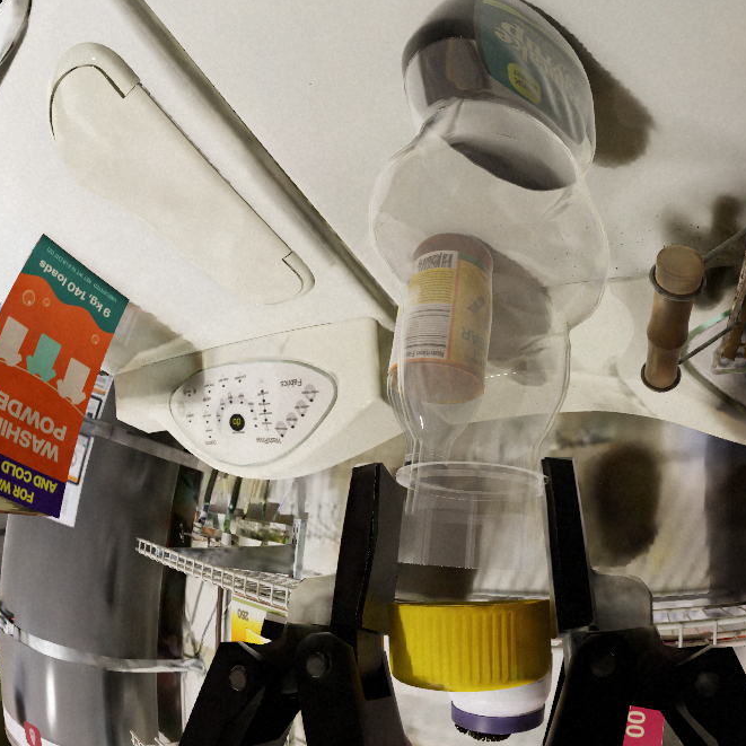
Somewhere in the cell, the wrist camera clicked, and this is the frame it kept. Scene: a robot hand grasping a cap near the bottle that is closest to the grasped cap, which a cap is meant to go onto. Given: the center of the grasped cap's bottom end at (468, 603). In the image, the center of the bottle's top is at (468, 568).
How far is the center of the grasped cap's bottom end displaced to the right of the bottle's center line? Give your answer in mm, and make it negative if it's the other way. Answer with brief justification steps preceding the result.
Leading end at (468, 603), bottle at (468, 568)
Gap along the axis ≈ 7.7 mm
Pushed straight on, it lands at (470, 568)
Its miss has a component of 2.4 px right
Scale that way ≈ 4.71 px/mm
Offset = 2.4 / 4.71 = 0.5 mm
Final answer: 0.5
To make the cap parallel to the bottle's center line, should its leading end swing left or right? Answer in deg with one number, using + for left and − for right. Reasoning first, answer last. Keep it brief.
Leading end at (468, 603)
10 mm back along its center line: (470, 647)
If it were straight, that would be at (465, 646)
The difference has a component of 4.2 px right
At about 4.68 px/mm, that's 4.2 / 4.68 = 0.9 mm
Its rear end leans asin(0.9 / 10) = 5° that way, so its leading end points left
Final answer: -5
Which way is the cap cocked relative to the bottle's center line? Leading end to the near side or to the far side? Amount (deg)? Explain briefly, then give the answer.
Leading end at (468, 603)
10 mm back along its center line: (470, 647)
If it were straight, that would be at (465, 646)
The difference has a component of 0.5 px to the near side
At about 0.81 px/mm, that's 0.5 / 0.81 = 0.6 mm
Its rear end leans asin(0.6 / 10) = 3° that way, so its leading end points to the far side
Final answer: 3° to the far side
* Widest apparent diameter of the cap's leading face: 161 px
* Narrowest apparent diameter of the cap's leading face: 5 px
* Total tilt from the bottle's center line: 6°
